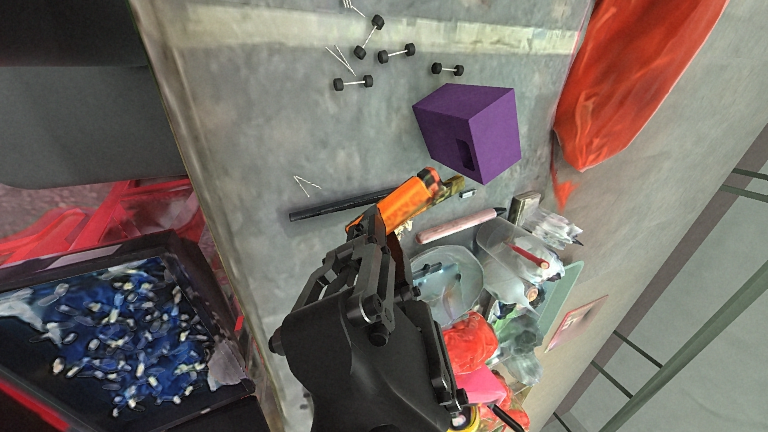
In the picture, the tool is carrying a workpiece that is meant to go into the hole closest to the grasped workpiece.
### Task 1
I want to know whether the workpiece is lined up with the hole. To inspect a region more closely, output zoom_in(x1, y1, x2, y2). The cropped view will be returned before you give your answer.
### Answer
zoom_in(360, 110, 510, 260)
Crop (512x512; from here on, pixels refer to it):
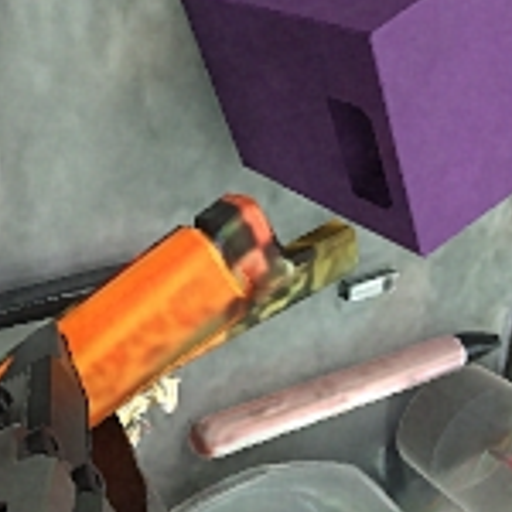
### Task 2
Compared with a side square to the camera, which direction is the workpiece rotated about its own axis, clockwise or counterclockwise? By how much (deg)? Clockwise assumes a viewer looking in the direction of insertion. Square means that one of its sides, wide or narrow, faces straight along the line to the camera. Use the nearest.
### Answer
20 degrees clockwise
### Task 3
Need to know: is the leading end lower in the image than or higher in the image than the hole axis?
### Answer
lower
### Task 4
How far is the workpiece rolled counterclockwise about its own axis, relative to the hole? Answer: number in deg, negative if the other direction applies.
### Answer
18
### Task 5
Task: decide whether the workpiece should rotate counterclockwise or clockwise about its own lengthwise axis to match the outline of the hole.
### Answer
clockwise
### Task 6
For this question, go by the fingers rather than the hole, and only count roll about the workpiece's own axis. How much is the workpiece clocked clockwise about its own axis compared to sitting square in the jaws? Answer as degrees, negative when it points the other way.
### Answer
-9
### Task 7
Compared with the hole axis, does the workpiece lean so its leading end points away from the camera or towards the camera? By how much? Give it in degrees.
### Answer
2 degrees towards
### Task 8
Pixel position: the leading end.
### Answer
(267, 230)
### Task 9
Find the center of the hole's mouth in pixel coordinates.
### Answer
(360, 155)
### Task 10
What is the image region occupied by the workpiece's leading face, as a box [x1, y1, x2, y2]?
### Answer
[236, 189, 296, 270]
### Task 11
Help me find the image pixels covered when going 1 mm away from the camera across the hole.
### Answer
2.1
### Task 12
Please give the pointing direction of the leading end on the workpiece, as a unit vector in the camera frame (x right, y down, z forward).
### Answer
[0.80, -0.60, 0.04]
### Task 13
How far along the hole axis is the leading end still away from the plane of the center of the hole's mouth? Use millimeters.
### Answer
29 mm
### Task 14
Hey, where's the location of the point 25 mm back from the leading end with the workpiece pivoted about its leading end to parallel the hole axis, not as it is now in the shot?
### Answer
(179, 293)
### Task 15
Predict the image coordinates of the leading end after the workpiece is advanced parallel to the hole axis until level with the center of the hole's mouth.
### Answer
(366, 161)
